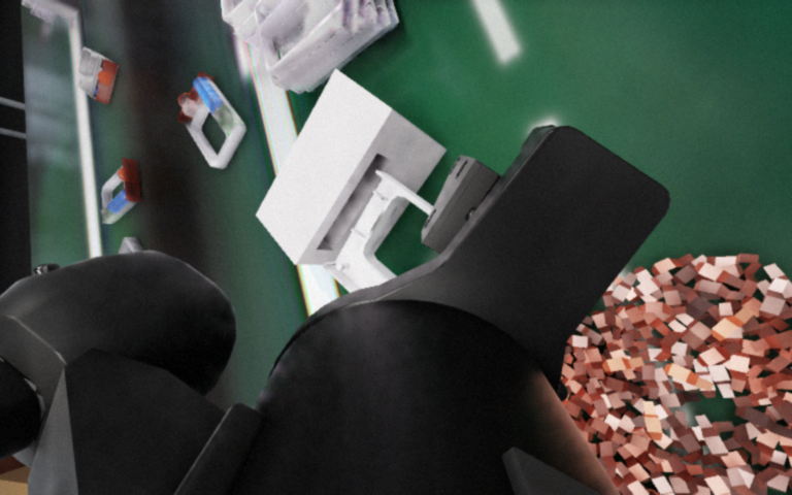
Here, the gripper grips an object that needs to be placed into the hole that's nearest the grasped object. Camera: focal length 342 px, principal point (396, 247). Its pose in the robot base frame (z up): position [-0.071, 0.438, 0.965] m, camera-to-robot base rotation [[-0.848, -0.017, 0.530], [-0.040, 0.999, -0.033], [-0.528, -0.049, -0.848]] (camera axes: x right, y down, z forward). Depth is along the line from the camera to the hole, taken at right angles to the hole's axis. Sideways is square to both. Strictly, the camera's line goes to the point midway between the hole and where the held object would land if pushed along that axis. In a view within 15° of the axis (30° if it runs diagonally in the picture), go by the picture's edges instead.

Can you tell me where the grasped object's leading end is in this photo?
(353, 221)

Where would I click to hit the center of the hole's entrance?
(353, 205)

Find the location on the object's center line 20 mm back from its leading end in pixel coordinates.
(378, 241)

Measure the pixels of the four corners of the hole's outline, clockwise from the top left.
(377, 152), (392, 160), (333, 250), (316, 249)

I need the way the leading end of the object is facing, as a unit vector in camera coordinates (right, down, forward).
[-0.72, -0.59, 0.37]

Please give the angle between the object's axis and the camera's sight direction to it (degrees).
60

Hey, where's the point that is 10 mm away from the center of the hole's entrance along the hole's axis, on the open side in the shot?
(363, 215)

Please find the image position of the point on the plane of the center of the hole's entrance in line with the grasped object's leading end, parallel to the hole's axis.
(341, 208)

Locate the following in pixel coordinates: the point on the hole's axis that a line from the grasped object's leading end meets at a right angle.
(366, 218)

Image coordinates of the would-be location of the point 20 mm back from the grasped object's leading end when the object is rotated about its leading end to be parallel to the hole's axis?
(375, 243)

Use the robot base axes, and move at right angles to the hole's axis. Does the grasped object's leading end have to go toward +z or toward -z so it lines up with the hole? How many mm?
8.4 mm -z

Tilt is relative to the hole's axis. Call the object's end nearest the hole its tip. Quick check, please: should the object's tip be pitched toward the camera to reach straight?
No

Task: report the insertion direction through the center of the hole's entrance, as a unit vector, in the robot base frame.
[0.79, -0.62, 0.00]

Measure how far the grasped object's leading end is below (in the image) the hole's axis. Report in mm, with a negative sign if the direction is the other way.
6.2

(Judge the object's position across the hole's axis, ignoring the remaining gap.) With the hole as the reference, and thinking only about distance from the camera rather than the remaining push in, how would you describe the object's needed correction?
Further from the camera

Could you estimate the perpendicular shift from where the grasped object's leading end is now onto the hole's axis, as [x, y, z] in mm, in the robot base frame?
[-2.1, -2.7, -8.4]

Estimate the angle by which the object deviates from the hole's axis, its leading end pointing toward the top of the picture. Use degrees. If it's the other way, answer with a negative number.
-5

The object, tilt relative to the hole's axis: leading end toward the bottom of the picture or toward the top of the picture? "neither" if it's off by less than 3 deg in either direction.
down
